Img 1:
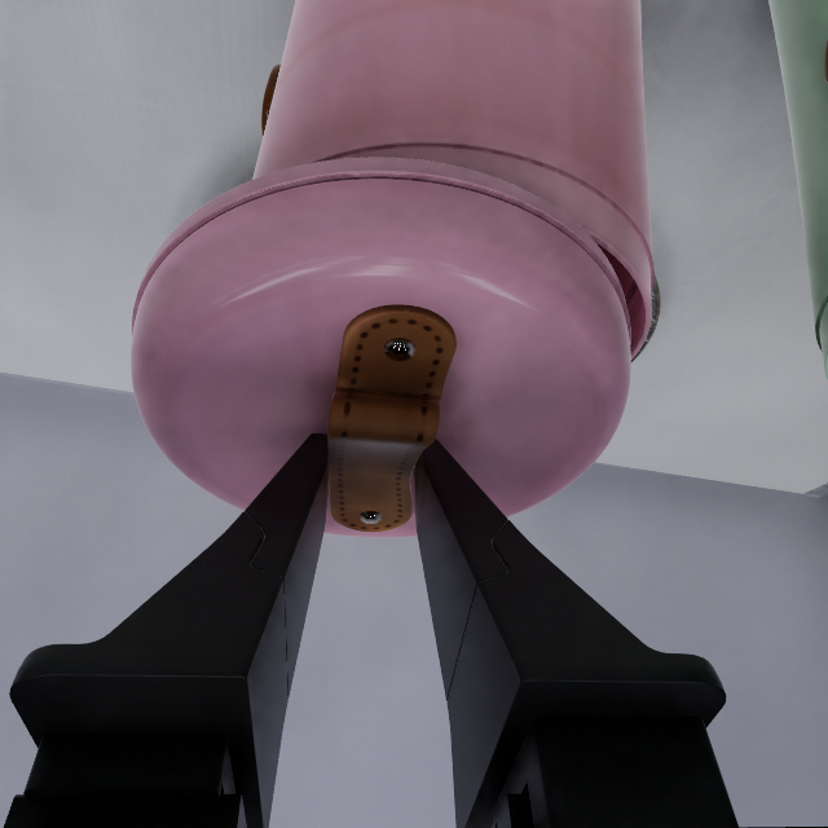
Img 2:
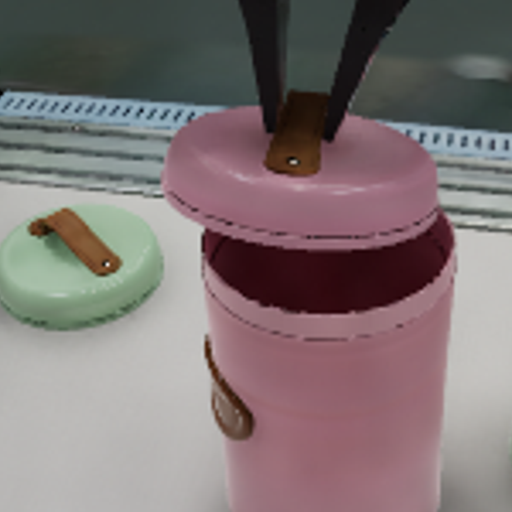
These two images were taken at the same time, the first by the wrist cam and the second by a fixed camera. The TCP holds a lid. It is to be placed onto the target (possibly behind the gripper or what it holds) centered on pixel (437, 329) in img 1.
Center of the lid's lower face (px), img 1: [384, 361]
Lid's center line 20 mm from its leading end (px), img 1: [383, 431]
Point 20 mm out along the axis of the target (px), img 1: [431, 400]
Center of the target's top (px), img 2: [328, 234]
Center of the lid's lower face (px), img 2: [299, 192]
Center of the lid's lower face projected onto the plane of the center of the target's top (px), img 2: [300, 223]
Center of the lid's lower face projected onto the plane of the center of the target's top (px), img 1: [391, 308]
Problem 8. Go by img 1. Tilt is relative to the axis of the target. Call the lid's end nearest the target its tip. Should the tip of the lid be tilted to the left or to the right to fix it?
The tip should be tilted to the right.
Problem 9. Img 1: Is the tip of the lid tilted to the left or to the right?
The tip is tilted to the left.
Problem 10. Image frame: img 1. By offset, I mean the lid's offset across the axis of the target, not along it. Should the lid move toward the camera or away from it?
away
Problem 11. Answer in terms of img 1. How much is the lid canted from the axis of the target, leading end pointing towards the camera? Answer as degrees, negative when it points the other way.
-13
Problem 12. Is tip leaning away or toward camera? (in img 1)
away
